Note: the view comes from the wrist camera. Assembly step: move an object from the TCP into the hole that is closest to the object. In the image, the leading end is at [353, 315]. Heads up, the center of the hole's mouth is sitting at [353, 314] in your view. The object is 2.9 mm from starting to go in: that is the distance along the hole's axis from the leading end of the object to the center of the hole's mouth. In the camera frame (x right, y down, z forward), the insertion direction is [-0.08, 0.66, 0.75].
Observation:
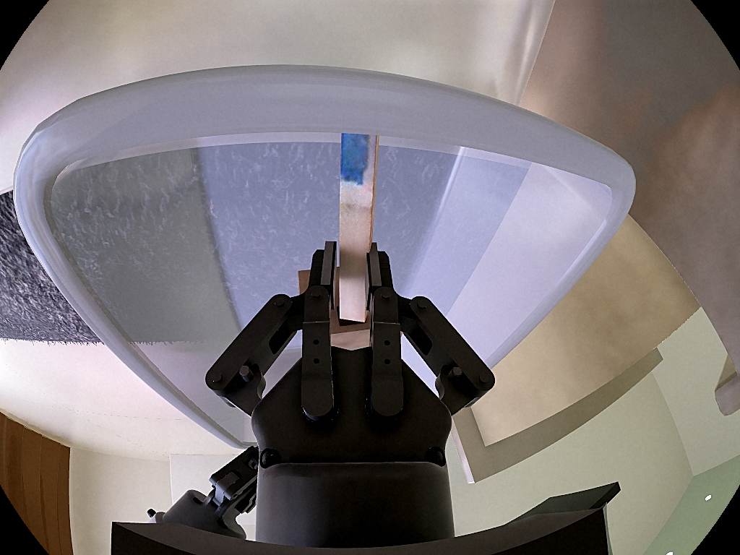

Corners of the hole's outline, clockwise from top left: [336, 306], [367, 302], [372, 322], [339, 326]
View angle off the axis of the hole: 34°
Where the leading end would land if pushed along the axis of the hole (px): [353, 317]

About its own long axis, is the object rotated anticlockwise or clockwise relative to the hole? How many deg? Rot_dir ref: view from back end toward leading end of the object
21° clockwise

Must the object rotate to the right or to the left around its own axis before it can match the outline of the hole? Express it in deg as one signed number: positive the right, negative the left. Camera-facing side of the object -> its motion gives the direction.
21

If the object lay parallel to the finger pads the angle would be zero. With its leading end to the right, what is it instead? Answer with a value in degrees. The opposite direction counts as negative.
0

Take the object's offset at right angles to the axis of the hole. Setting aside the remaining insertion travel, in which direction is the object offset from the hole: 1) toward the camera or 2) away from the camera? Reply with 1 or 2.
1

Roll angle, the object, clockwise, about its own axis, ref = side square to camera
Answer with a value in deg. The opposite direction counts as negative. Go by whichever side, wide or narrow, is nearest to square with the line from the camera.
9

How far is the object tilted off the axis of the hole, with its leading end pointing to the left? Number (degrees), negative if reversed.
-1

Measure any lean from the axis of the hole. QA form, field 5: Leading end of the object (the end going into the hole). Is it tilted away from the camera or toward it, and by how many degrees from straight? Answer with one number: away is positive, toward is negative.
-15°

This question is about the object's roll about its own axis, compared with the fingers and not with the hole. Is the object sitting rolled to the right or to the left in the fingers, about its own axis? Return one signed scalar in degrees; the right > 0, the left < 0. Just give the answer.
-11
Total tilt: 15°
